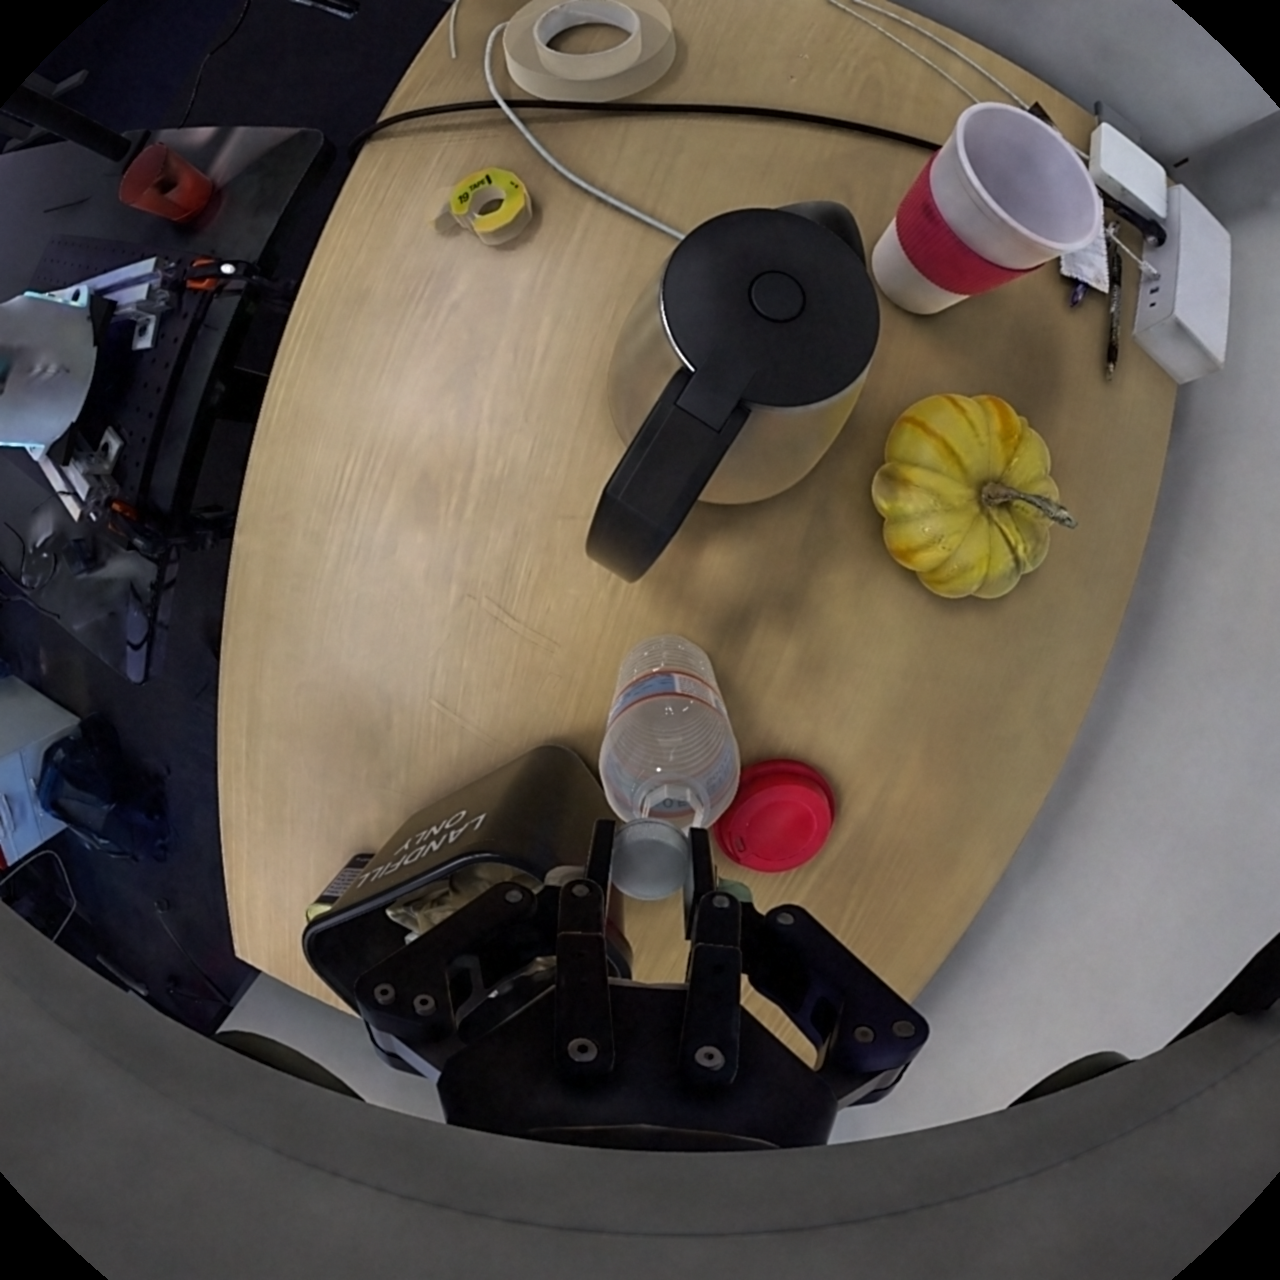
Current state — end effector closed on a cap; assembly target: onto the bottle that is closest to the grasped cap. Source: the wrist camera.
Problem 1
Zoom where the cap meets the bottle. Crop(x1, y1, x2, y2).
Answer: crop(610, 750, 800, 940)
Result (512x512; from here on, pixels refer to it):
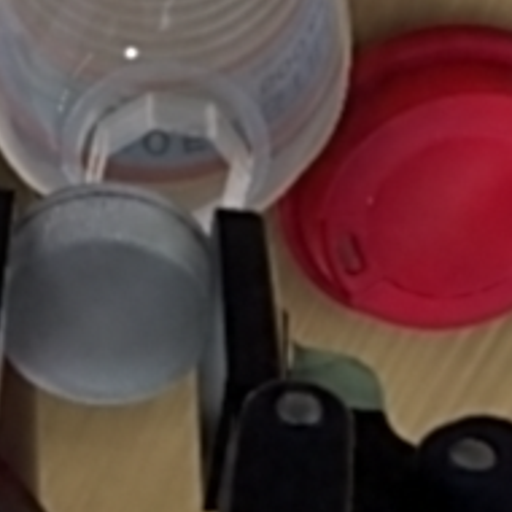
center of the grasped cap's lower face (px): [106, 271]
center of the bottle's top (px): [167, 192]
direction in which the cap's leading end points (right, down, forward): [0.04, -0.25, 0.97]
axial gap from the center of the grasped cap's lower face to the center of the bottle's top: 16.4 mm
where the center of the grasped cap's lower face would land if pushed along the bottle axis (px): [108, 207]
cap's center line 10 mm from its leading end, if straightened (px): [105, 314]
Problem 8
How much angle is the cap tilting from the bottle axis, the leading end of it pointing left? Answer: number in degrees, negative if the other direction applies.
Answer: -1
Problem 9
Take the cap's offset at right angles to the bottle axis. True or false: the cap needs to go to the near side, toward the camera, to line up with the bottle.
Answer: True
